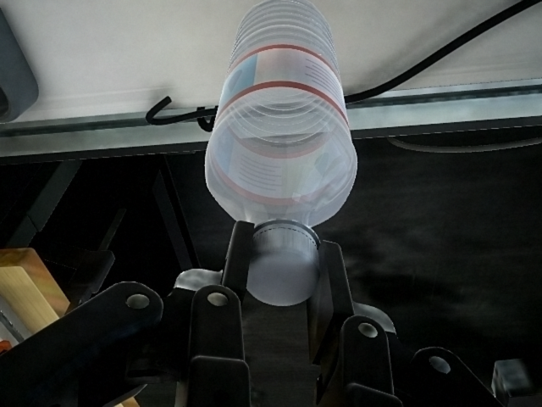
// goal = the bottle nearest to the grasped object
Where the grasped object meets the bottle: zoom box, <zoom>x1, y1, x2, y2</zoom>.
<zoom>220, 170, 380, 330</zoom>
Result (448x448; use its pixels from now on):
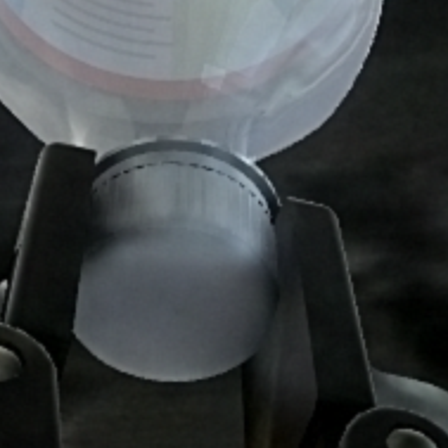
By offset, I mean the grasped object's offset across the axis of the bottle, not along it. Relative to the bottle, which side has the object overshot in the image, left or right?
Right
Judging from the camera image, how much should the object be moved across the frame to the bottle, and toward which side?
1.6 mm toward the left
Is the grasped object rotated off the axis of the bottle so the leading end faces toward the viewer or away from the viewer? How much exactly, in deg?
7 degrees away
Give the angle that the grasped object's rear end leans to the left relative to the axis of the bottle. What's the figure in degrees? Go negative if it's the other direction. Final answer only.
1
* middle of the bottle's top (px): [163, 153]
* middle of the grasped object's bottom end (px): [174, 220]
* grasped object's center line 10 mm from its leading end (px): [172, 272]
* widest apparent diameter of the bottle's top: 174 px
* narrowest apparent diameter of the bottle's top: 125 px
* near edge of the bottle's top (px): [165, 87]
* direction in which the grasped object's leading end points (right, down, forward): [0.05, -0.56, 0.83]
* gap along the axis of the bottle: 12.1 mm
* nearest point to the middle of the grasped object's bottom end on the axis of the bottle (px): [161, 219]
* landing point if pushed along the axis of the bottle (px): [175, 154]
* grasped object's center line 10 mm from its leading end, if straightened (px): [173, 280]
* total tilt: 7 degrees
